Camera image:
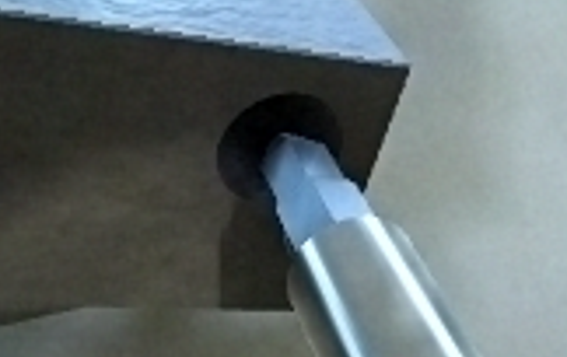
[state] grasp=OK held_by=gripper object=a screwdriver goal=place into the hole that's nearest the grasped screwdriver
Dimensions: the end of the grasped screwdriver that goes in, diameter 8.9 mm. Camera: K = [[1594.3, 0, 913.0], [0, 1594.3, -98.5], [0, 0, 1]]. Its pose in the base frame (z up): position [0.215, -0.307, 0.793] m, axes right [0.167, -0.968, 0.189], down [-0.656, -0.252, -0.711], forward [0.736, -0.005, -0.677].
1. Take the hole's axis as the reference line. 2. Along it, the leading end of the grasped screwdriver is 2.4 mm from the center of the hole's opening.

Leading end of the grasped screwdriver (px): (282, 143)
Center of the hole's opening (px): (281, 148)
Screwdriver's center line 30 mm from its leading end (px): (383, 332)
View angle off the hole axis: 34 deg
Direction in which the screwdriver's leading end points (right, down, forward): [-0.54, -0.31, 0.78]
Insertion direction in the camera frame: [-0.59, -0.36, 0.72]
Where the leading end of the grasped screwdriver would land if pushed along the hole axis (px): (273, 130)
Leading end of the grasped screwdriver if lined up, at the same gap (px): (289, 161)
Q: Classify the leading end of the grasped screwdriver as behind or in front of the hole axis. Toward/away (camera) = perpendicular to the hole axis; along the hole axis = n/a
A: In front
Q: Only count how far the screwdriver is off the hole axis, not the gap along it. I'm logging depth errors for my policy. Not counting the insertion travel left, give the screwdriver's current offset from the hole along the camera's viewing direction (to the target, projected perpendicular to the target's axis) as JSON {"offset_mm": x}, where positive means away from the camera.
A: {"offset_mm": -1.9}
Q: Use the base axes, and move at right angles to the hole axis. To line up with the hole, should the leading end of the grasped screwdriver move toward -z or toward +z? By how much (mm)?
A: -z, 1.8 mm
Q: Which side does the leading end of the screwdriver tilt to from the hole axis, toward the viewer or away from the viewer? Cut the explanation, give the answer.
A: Away
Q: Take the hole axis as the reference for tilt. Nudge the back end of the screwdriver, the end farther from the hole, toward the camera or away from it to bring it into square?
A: Away from it
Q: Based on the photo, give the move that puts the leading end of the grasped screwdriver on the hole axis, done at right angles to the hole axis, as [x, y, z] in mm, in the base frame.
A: [-0.3, -0.6, -1.8]
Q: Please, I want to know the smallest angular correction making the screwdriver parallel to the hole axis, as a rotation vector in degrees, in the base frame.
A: [4, -2, 3]
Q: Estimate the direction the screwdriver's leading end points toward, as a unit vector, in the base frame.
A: [0.69, 0.60, -0.41]
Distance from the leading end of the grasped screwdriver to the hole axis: 2.0 mm
